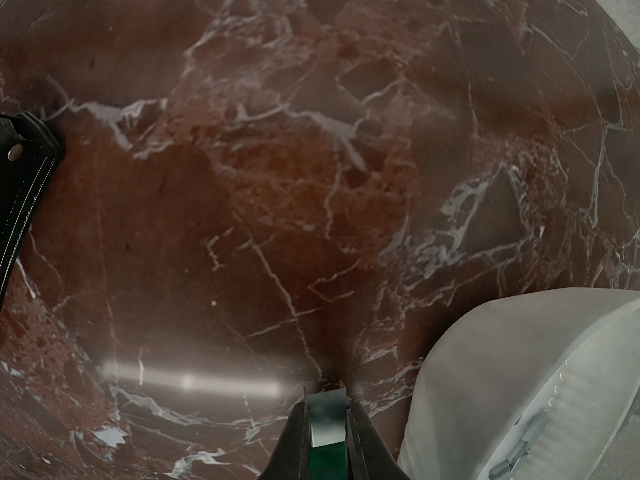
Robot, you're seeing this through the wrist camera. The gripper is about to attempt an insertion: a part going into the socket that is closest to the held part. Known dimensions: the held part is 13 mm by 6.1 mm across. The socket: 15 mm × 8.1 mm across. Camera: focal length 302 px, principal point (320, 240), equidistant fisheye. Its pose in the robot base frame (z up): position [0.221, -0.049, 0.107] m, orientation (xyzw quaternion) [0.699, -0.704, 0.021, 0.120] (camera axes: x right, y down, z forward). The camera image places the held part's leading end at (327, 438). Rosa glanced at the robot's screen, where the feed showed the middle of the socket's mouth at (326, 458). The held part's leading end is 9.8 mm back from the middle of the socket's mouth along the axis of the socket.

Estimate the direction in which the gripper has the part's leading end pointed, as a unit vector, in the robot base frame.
[-1.00, -0.05, 0.08]
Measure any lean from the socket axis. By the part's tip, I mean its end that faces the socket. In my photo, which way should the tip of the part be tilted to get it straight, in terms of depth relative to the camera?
Away from the camera
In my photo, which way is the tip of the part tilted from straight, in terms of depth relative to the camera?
Toward the camera
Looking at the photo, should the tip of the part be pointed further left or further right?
It should be pointed further left.
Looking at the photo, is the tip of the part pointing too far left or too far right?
It's pointing too far right.
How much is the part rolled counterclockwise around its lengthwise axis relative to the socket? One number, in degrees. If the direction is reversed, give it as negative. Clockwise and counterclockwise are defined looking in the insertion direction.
+15
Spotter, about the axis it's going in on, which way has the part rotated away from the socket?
Counterclockwise
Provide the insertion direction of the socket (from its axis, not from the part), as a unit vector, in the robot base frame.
[-1.00, 0.00, 0.00]
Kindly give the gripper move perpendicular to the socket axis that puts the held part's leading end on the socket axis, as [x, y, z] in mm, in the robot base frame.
[0.0, 0.5, 1.6]
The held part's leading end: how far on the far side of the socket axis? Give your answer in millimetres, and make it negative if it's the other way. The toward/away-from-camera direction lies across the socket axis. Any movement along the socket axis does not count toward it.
+1.7
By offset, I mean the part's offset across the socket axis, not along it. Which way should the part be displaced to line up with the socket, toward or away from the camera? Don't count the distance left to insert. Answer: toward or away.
toward
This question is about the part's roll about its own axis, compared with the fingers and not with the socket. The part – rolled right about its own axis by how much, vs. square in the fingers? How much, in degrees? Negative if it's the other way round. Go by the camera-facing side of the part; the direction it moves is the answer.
+13
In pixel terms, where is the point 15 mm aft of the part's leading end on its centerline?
(325, 406)
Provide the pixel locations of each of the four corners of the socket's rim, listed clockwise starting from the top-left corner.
(307, 450), (346, 451), (347, 466), (305, 466)
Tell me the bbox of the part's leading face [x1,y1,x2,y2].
[308, 430, 347, 447]
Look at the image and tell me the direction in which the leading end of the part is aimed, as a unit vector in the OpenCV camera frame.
[0.05, 1.00, 0.07]
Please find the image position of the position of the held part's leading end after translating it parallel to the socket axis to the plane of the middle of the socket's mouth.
(327, 455)
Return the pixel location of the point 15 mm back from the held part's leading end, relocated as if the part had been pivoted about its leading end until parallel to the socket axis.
(328, 408)
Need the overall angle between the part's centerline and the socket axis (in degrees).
5
